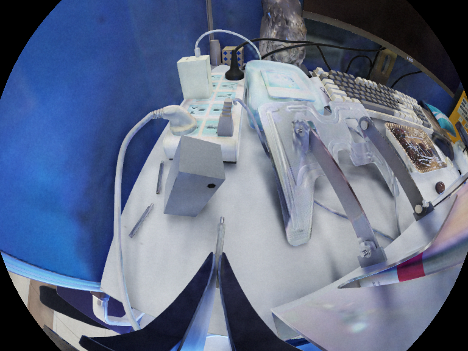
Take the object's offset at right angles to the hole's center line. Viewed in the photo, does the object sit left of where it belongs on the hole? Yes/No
No
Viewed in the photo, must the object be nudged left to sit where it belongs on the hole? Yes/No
Yes
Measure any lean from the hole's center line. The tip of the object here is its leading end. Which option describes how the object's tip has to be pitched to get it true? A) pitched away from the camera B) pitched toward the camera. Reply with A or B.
B
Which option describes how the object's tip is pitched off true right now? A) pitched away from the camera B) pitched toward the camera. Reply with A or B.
A
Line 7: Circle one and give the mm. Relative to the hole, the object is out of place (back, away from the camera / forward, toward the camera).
Back, away from the camera, 5.1 mm
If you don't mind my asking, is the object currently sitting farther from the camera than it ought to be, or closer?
farther
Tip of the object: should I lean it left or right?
Left.
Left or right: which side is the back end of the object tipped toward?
Left
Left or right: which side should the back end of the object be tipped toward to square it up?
Right
